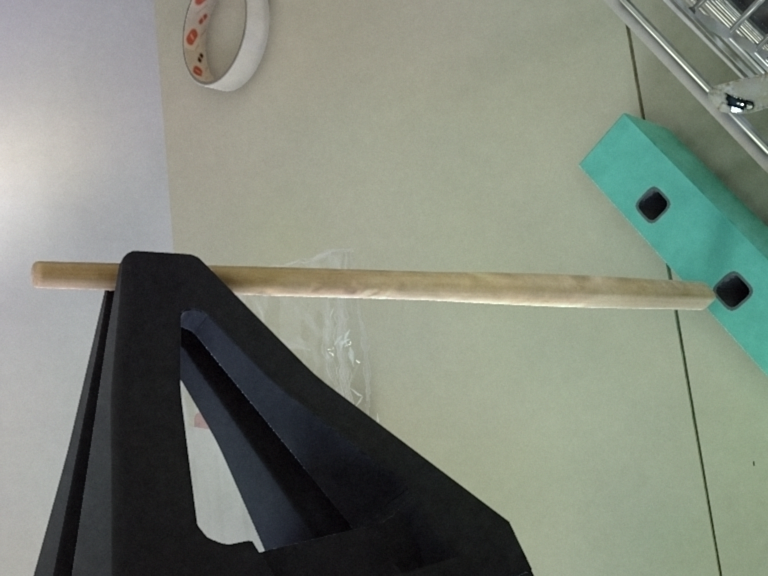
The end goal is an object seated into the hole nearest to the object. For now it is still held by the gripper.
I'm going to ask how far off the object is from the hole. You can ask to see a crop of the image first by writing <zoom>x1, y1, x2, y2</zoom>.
<zoom>618, 220, 768, 370</zoom>
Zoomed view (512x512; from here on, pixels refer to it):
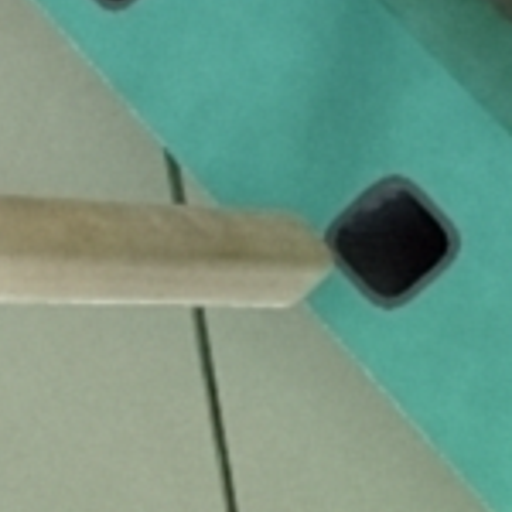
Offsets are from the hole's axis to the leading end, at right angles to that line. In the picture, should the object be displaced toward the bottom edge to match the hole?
No
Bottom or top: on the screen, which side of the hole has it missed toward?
bottom
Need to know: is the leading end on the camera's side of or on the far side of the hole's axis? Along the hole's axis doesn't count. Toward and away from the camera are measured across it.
far side
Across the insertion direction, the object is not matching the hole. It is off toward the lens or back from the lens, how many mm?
Back from the lens, 8.4 mm.
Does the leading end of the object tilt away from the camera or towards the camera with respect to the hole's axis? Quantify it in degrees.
2 degrees towards
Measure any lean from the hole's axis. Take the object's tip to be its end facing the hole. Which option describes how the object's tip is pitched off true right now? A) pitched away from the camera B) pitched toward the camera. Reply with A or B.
B
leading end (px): (289, 259)
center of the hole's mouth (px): (391, 242)
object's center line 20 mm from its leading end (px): (200, 256)
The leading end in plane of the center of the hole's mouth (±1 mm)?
no
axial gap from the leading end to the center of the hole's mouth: 5.8 mm
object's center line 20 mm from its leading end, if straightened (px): (208, 255)
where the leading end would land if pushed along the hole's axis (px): (311, 260)
